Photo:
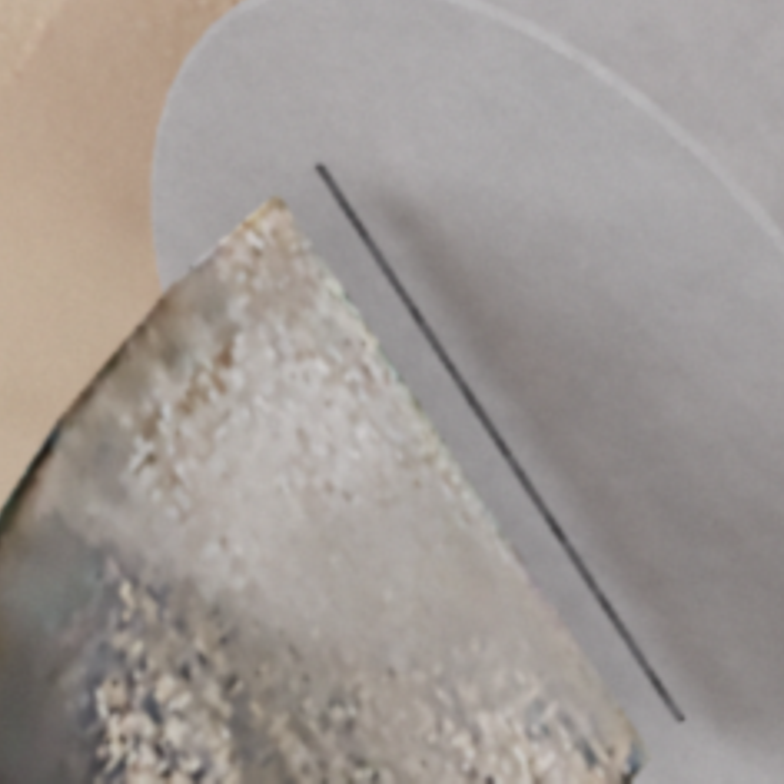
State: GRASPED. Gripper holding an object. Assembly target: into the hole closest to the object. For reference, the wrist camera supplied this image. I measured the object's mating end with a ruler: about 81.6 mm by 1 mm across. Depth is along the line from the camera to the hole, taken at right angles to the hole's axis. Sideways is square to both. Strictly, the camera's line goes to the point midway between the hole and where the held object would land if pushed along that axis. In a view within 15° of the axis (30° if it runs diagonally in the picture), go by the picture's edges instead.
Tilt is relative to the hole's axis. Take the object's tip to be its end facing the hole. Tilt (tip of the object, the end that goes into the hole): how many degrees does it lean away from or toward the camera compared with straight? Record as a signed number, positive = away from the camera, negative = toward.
15°
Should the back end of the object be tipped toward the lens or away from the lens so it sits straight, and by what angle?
Away from the lens, 15°
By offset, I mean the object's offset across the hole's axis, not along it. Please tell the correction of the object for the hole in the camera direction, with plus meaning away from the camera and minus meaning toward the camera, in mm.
+2.5 mm
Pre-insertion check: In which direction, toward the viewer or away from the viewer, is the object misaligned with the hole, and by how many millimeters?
Toward the viewer, 2.5 mm
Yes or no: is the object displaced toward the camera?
Yes
